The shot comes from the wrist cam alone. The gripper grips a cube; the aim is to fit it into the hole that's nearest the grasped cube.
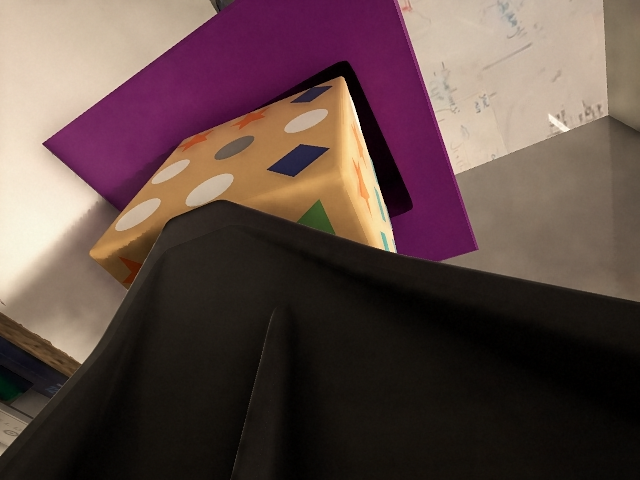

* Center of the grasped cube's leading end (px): [294, 182]
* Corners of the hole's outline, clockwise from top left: [190, 145], [347, 55], [415, 209], [284, 256]
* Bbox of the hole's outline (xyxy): [190, 55, 415, 256]
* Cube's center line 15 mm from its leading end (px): [290, 205]
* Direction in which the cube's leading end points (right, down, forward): [0.03, -0.65, 0.76]
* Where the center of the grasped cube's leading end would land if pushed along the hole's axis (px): [295, 178]
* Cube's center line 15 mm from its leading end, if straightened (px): [288, 206]
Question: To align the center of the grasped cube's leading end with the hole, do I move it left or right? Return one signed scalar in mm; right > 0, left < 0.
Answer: +5.1
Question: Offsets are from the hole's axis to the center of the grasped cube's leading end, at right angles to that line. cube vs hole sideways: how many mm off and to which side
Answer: 5.1 mm, left
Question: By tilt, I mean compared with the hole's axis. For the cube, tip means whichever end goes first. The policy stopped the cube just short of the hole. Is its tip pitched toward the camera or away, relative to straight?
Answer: Its tip is pitched away from the camera.
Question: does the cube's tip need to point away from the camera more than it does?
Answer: no
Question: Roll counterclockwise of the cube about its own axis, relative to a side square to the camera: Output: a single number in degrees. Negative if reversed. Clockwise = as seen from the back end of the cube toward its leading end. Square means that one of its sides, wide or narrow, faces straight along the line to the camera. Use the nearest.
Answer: +33
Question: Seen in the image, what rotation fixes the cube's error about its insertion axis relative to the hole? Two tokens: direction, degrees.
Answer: anticlockwise 7
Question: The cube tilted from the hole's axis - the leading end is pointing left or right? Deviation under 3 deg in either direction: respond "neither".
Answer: neither
